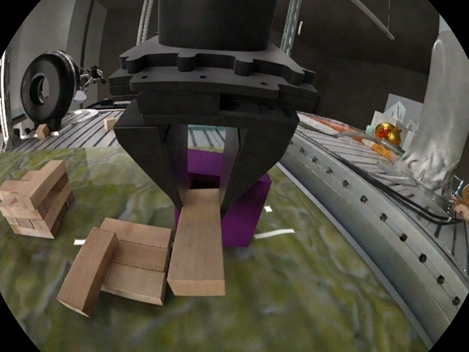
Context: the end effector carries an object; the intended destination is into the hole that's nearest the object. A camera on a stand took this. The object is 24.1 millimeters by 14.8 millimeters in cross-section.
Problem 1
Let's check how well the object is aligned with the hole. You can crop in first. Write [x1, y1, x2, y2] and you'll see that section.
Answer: [80, 130, 280, 330]
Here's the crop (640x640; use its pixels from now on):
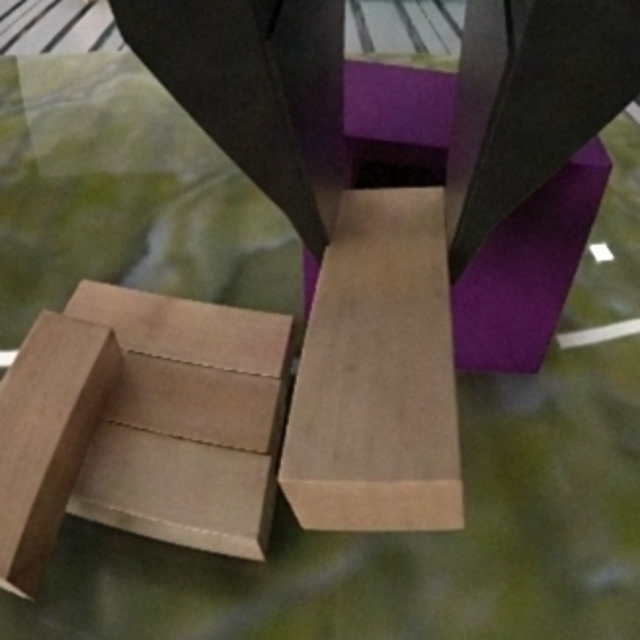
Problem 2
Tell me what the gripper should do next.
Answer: Tilt the object's rear end 4 deg further from the camera, pivoting on its leading end. Twist it 10 deg clockwise, as seen from its rear end. Shift the object 2.2 mm to the right. Then slide it straight in.
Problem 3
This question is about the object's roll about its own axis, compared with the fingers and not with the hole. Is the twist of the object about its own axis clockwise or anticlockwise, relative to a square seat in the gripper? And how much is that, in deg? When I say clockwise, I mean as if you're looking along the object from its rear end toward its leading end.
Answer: 6 deg anticlockwise
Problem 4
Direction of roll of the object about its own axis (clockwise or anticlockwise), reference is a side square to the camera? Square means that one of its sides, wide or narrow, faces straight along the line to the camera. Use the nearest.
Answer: anticlockwise
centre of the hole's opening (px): (405,195)
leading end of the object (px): (394,215)
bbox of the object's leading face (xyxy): [340, 186, 446, 242]
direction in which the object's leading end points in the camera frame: [-0.10, -0.44, 0.89]
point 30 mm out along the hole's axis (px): (399,280)
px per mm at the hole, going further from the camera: 3.4
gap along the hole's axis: 7.7 mm
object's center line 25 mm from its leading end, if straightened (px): (387,290)
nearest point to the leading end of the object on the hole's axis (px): (403,214)
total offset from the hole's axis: 2.2 mm
